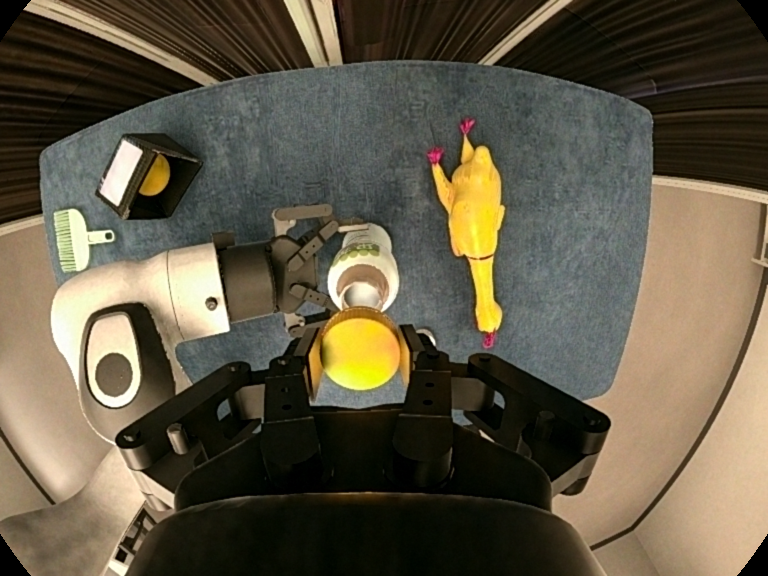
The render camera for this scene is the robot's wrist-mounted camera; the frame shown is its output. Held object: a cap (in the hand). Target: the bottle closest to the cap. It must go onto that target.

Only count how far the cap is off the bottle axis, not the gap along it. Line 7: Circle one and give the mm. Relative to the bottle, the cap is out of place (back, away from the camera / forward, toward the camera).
Forward, toward the camera, 8.7 mm
